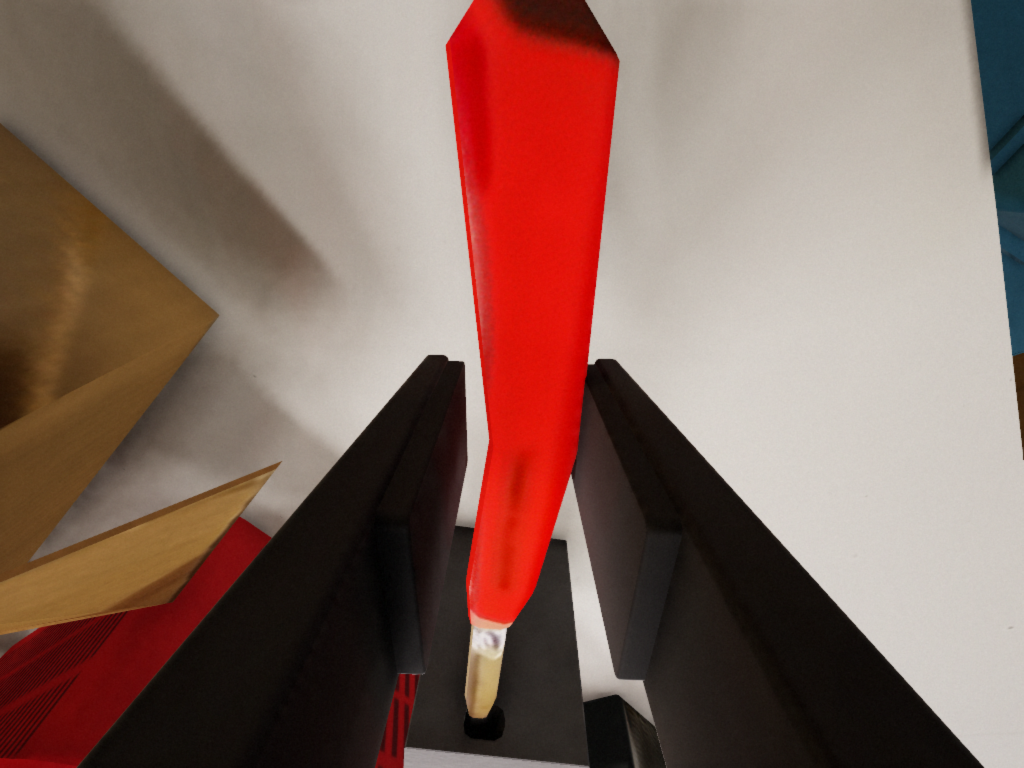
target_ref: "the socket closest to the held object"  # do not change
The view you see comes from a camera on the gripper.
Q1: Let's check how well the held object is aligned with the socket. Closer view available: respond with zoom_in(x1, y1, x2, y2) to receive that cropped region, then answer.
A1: zoom_in(400, 610, 540, 750)
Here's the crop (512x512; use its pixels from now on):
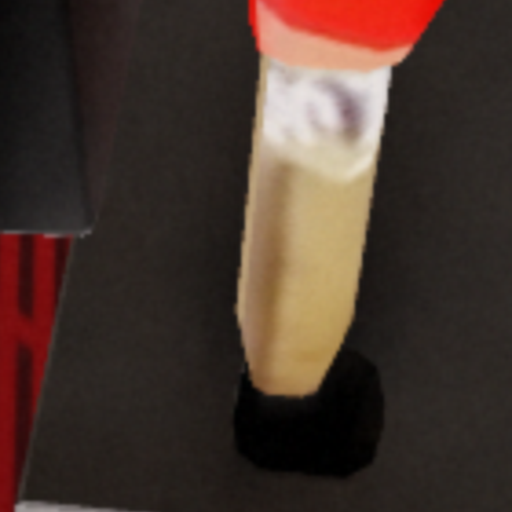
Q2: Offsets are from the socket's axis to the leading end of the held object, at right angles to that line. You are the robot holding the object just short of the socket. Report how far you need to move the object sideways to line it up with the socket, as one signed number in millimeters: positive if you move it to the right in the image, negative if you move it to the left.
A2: +2.5 mm
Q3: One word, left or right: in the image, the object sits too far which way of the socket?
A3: left
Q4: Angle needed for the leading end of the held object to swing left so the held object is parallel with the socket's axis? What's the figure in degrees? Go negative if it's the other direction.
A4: +5
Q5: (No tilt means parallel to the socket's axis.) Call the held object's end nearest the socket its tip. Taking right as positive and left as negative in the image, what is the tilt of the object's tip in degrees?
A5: 5°
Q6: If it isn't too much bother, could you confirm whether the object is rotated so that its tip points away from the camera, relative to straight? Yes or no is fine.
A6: No
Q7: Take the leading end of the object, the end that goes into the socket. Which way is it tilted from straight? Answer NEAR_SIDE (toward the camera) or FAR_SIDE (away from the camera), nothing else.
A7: NEAR_SIDE
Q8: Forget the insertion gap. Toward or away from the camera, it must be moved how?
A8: Toward the camera
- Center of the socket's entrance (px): (308, 407)
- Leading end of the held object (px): (287, 367)
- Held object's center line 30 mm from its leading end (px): (311, 128)
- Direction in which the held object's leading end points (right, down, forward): [-0.09, 0.91, 0.40]
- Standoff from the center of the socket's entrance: 1.1 mm
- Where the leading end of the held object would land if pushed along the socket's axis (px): (285, 373)
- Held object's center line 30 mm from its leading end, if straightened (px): (335, 186)
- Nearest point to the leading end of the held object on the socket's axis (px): (310, 401)
